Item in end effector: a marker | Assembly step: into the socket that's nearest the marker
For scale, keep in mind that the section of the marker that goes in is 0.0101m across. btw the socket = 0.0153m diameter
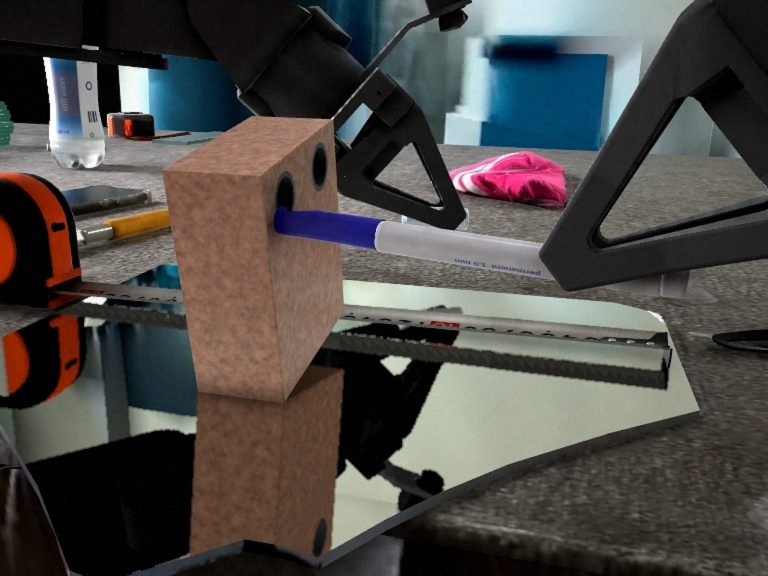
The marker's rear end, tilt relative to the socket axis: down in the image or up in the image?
Down
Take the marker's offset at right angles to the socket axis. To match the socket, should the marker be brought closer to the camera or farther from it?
Farther
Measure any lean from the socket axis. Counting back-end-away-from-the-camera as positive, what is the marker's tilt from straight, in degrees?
-8 degrees
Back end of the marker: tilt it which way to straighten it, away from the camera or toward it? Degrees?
Away from the camera, 8°
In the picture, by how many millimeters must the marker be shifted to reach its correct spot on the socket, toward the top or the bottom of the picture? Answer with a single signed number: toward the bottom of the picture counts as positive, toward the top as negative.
-7.5 mm
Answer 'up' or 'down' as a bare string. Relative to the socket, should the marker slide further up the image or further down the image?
up
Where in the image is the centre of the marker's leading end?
(281, 219)
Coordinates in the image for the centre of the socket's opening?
(285, 198)
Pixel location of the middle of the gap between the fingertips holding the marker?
(555, 268)
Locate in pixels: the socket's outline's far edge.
(293, 199)
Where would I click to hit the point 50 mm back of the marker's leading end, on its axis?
(414, 239)
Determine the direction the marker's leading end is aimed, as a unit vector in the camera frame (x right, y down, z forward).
[-0.91, -0.16, 0.37]
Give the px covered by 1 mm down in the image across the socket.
2.8
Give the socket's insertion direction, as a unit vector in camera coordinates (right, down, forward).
[-0.97, -0.09, 0.24]
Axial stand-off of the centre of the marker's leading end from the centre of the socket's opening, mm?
0.9 mm
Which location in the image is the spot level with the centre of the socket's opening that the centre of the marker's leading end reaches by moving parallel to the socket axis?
(278, 219)
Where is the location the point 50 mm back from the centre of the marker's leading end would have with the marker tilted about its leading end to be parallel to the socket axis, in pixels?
(421, 230)
